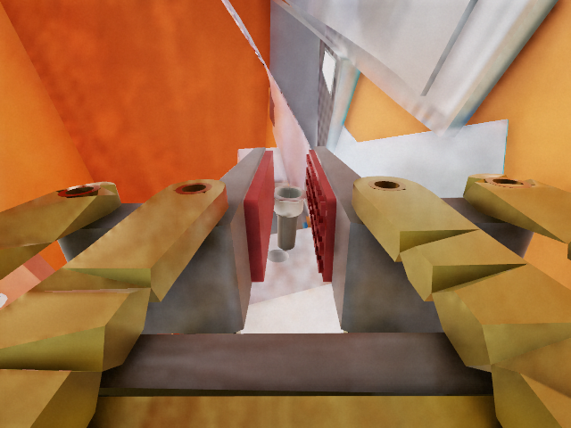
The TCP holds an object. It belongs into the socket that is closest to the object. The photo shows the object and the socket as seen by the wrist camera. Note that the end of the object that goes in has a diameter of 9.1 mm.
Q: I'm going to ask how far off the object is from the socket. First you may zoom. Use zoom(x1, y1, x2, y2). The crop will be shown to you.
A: zoom(220, 170, 320, 270)
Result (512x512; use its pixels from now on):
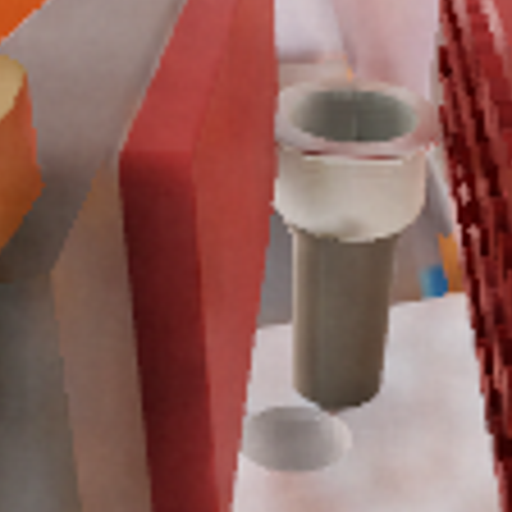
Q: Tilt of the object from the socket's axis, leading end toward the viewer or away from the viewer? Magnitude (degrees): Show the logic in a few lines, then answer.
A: Leading end at (336, 386)
20 mm back along its center line: (347, 194)
If it were straight, that would be at (343, 188)
The difference has a component of 5.3 px toward the viewer
At about 4.95 px/mm, that's 5.3 / 4.95 = 1.1 mm
Its tail end leans asin(1.1 / 20) = 3° that way, so its leading end points away from the viewer
So: Away, 3 degrees
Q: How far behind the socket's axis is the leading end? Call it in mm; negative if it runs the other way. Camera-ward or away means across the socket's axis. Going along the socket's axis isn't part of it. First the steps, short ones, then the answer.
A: Leading end at (336, 386), socket at (294, 438)
Gap along the axis ≈ 2.3 mm
Pushed straight in, it lands at (335, 407)
Its miss has a component of 31.6 px away from the viewer
Scale that way ≈ 6.34 px/mm
Offset = 31.6 / 6.34 = 5.0 mm
So: 5.0
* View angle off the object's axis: 54 degrees
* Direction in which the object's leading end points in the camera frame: [-0.05, 0.87, 0.49]
